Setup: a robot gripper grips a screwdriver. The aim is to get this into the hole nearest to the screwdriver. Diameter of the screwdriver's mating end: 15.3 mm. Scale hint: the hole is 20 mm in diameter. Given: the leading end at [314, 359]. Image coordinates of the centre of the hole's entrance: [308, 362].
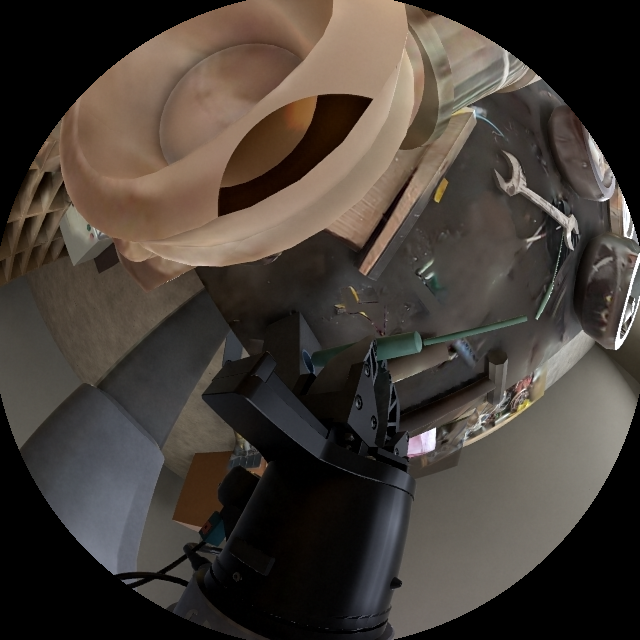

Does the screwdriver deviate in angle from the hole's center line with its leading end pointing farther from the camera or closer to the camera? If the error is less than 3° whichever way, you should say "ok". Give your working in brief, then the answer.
If it were straight, the screwdriver would be seen about 75° from end-on
It's seen about 48° from end-on
Its rear end leans 75 - 48 = 27° closer to the camera, so its leading end points farther from the camera
Answer: farther
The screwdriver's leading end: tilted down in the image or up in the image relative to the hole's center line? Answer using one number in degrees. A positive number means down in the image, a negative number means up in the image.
-10
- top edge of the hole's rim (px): [304, 351]
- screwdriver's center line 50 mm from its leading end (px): [364, 351]
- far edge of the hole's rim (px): [311, 361]
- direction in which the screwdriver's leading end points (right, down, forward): [-0.75, 0.23, 0.62]
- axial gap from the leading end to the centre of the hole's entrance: 5.2 mm
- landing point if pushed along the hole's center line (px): [308, 361]
